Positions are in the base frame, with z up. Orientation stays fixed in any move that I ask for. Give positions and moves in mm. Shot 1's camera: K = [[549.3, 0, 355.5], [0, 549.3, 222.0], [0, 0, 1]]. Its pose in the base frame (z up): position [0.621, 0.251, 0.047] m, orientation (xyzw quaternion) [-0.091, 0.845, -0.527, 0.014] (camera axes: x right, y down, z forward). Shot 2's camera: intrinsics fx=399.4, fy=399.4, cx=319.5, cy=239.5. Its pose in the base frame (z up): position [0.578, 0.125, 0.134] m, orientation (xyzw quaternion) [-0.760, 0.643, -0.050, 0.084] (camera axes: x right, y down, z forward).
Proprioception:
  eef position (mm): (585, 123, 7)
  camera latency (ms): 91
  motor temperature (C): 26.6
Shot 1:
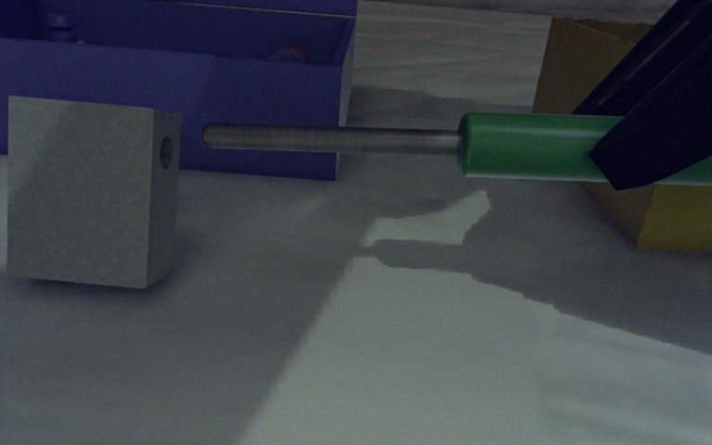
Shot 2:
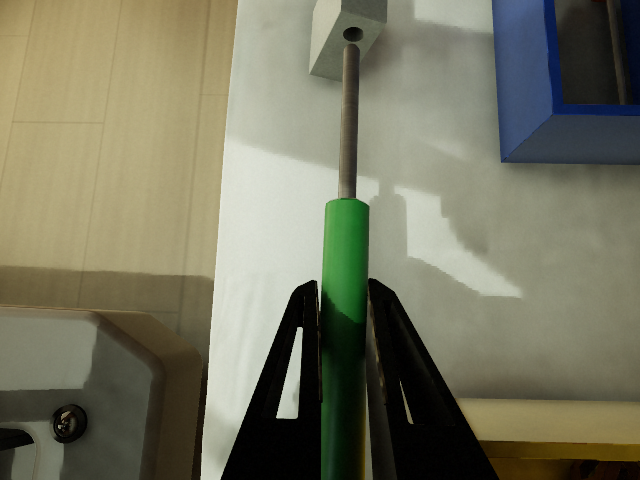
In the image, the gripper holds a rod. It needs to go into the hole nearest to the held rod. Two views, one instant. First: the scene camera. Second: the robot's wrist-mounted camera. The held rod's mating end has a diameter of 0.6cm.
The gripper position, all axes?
(585, 123, 7)
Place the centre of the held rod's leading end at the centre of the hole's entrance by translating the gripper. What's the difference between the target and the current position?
(9, 0, -5)
